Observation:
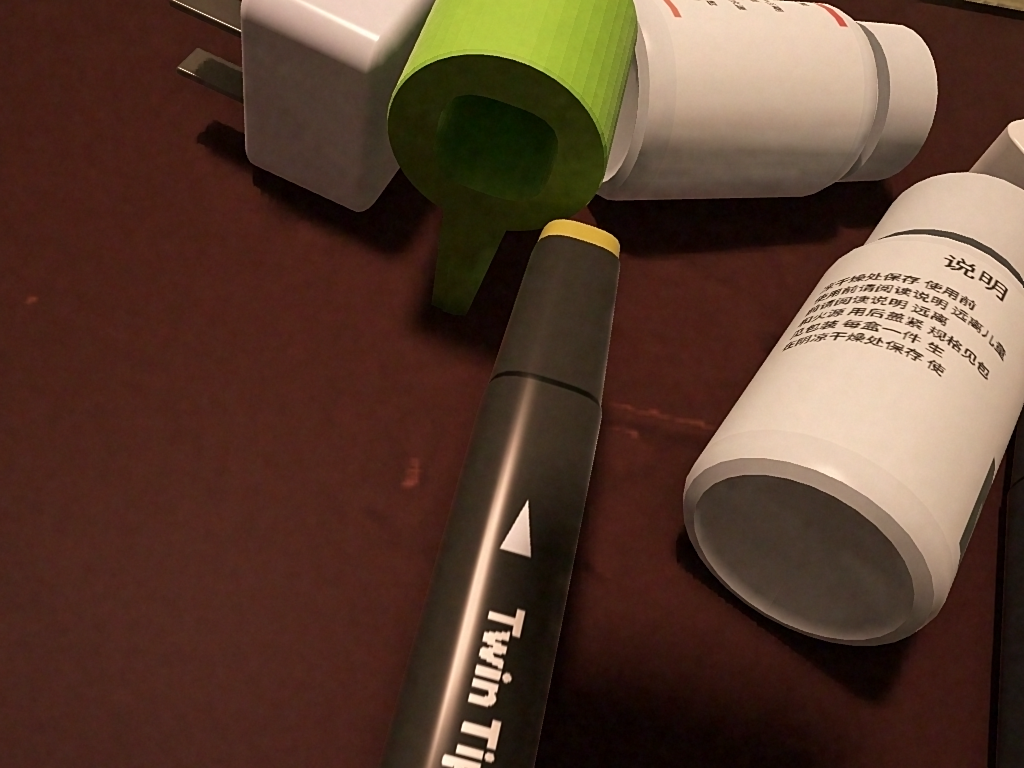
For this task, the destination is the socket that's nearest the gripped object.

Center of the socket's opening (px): (494, 150)
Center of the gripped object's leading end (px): (578, 245)
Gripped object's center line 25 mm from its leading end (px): (541, 404)
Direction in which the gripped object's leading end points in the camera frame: [0.22, -0.85, 0.47]
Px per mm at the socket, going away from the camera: 5.9
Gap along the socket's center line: 2.9 mm
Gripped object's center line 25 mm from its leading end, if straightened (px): (542, 393)
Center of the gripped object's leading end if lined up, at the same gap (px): (489, 165)
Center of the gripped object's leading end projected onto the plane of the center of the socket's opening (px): (582, 230)
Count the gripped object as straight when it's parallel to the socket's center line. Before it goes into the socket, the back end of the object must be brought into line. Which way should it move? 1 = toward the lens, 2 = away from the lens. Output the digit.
1
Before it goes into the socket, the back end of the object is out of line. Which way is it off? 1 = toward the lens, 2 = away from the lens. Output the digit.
2
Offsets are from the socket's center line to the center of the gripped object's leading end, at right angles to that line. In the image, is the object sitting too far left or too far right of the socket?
Right
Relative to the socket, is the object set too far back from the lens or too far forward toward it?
Too far back from the lens, 9.4 mm.
